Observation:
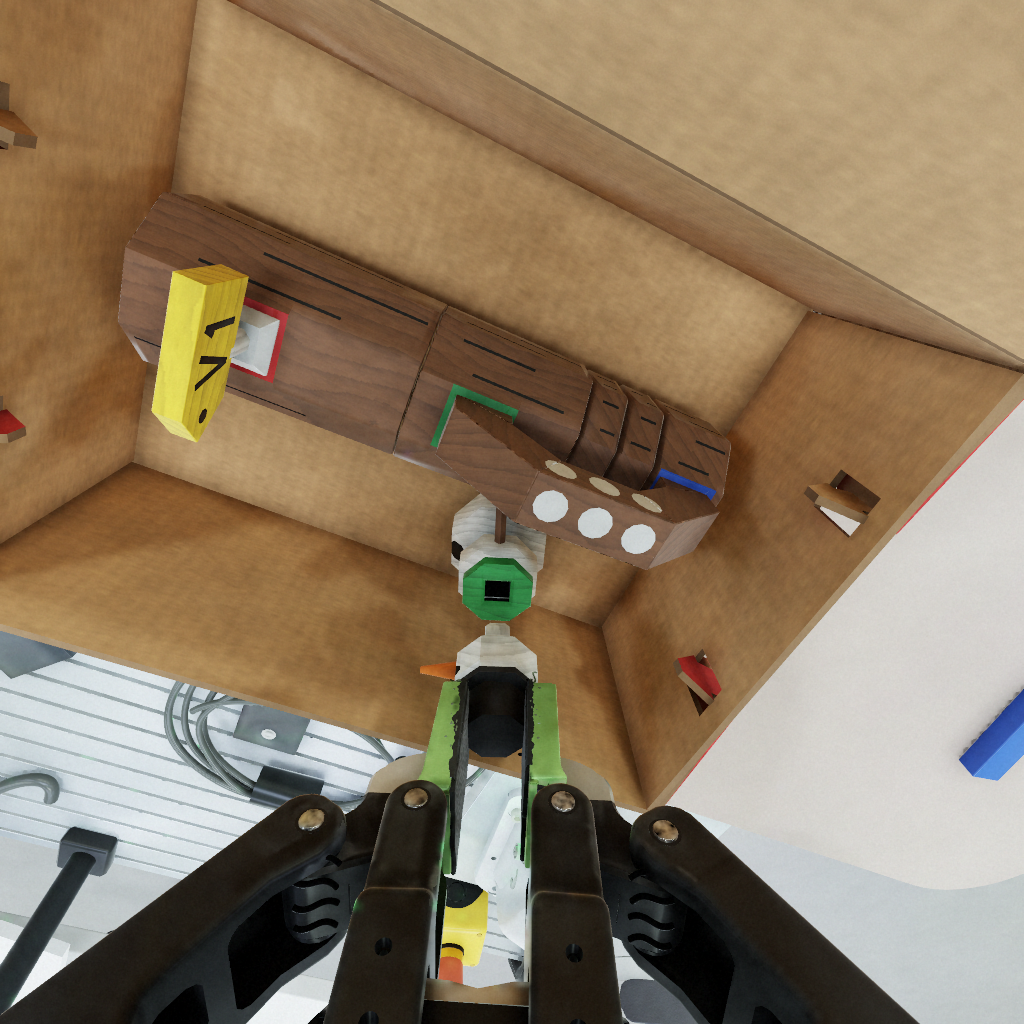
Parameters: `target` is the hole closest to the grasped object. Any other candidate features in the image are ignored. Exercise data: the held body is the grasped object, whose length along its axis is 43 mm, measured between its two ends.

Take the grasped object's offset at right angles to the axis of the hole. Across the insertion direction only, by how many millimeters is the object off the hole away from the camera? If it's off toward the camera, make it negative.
+2.5 mm
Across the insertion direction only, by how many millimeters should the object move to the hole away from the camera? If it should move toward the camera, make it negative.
-2.5 mm
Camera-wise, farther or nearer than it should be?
Farther
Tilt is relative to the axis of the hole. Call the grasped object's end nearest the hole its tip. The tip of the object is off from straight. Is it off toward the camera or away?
toward
